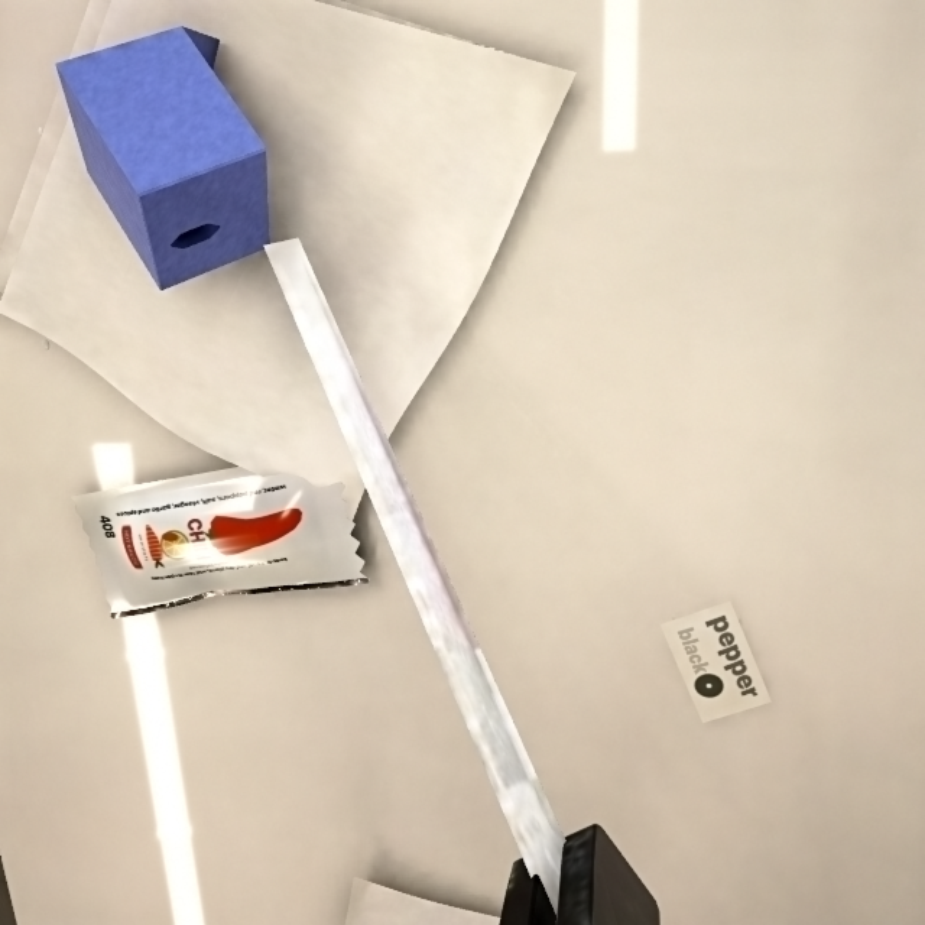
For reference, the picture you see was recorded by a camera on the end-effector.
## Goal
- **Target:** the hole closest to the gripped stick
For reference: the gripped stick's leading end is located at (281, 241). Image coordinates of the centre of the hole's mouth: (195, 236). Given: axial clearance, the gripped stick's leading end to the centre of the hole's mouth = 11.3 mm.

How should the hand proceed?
Tilt the gripped stick's rear end 9° to the right and 5° away from the viewer, pivoting on its leading end. Shift the gripped stick 16 mm to the left and 3 mm toward the viewer. Then guide it straight in.

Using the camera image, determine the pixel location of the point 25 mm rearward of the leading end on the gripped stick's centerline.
(317, 325)

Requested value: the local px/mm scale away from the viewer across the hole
2.7

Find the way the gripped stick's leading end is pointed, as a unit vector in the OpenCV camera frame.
[-0.40, -0.84, 0.36]

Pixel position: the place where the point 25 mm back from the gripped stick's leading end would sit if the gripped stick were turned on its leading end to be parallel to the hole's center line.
(335, 321)

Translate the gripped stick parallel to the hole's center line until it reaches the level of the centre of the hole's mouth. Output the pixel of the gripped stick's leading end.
(257, 207)

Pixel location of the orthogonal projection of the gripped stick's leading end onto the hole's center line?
(218, 271)
